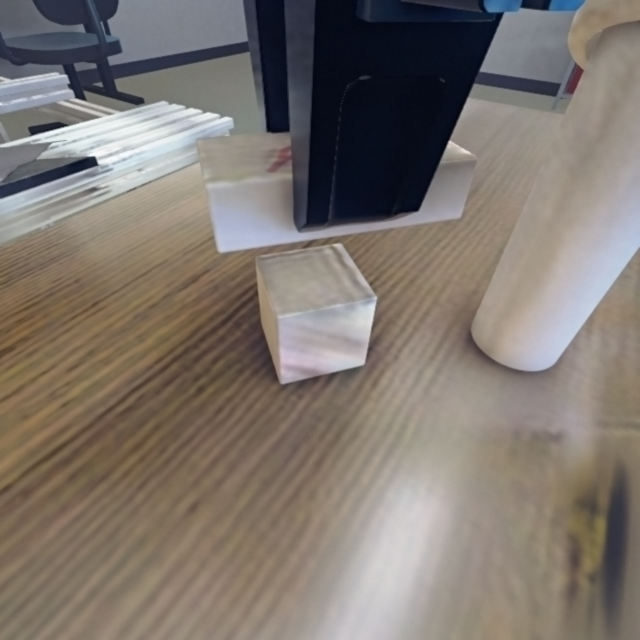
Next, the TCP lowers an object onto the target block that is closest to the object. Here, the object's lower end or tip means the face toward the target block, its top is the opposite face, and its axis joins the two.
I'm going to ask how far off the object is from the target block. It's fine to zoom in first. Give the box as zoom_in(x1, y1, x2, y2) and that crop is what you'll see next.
zoom_in(170, 100, 540, 470)
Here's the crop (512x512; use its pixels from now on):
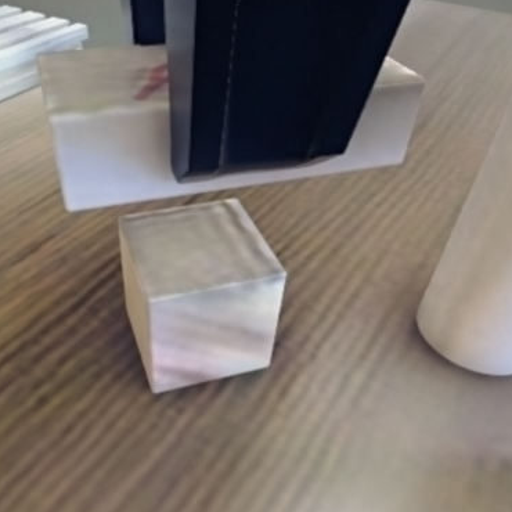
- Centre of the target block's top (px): (197,241)
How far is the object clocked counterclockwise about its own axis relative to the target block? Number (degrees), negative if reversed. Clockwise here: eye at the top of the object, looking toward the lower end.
-1
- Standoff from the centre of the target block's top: 19.4 mm
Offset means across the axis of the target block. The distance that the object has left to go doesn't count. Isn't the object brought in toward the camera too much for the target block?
No
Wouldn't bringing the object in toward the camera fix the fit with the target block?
Yes
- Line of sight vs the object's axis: 64°
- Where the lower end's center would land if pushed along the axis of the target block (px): (216,234)
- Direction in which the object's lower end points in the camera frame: [-0.02, 0.74, 0.68]
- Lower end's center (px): (221,149)
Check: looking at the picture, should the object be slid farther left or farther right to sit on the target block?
Farther left
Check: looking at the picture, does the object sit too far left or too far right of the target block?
Too far right
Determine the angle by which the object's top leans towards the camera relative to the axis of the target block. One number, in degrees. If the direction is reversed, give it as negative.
-2
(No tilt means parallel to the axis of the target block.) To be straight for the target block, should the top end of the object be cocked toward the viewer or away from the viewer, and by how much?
Toward the viewer, 2°
